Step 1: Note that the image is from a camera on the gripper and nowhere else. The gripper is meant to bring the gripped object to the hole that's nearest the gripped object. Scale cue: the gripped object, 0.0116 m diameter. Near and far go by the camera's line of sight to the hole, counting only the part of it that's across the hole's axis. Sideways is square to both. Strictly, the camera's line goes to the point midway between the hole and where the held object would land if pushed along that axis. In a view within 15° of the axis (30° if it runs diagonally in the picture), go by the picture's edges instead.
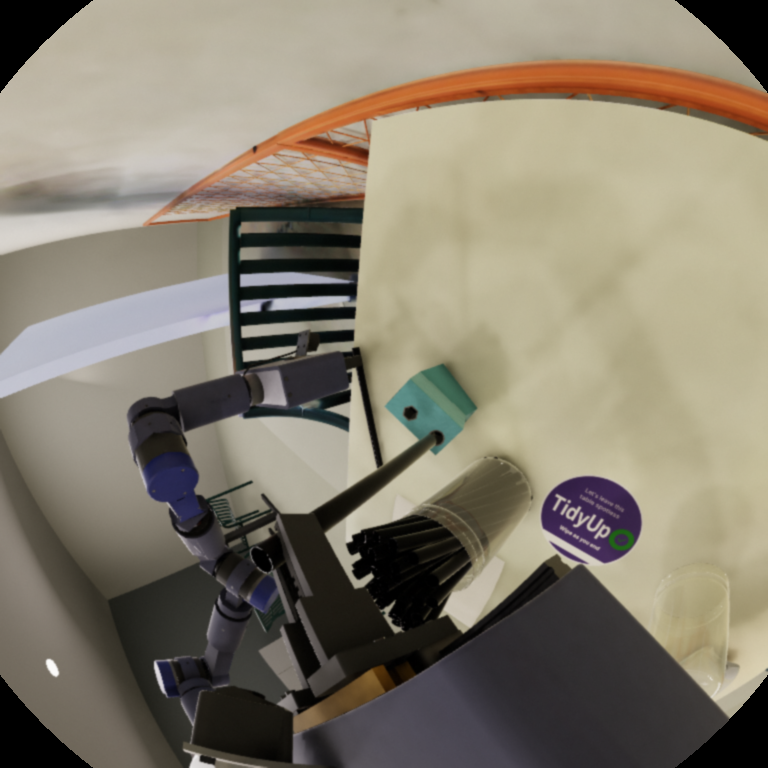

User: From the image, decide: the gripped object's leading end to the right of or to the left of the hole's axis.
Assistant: Left
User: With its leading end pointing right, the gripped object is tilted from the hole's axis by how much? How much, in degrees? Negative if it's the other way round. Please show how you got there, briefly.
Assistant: Leading end at (430, 440)
50 mm back along its center line: (409, 456)
If it were straight, that would be at (419, 462)
The difference has a component of 11.5 px left
At about 1.37 px/mm, that's 11.5 / 1.37 = 8.4 mm
Its back end leans asin(8.4 / 50) = 10° that way, so its leading end points right
Answer: 10
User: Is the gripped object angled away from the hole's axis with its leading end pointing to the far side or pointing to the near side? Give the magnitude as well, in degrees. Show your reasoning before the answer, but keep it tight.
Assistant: Leading end at (430, 440)
50 mm back along its center line: (409, 456)
If it were straight, that would be at (419, 462)
The difference has a component of 0.9 px to the near side
At about 1.24 px/mm, that's 0.9 / 1.24 = 0.7 mm
Its back end leans asin(0.7 / 50) = 1° that way, so its leading end points to the far side
Answer: Far side, 1°
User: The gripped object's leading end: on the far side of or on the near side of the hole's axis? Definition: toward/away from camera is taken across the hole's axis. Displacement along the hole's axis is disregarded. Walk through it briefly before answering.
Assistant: Leading end at (430, 440), hole at (436, 437)
Gap along the axis ≈ 30.5 mm
Pushed straight in, it lands at (435, 430)
Its miss has a component of 6.4 px to the near side
Scale that way ≈ 0.99 px/mm
Offset = 6.4 / 0.99 = 6.5 mm
Answer: Near side
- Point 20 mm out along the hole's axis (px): (433, 444)
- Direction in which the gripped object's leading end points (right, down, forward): [0.43, -0.08, 0.90]
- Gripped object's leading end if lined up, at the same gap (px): (431, 448)
